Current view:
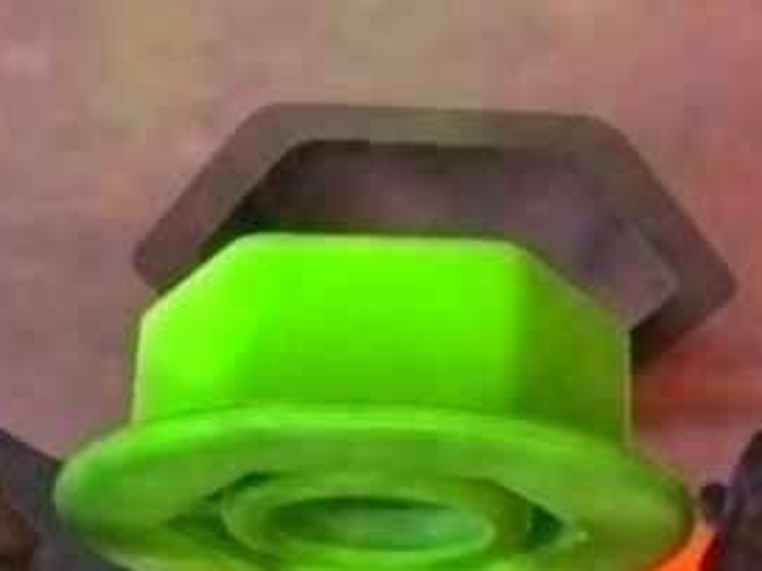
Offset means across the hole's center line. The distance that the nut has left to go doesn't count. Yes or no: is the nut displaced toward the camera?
Yes
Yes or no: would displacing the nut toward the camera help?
No
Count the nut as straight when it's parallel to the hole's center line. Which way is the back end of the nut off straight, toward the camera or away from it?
Away from the camera, by 11°.
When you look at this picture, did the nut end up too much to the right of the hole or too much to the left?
left
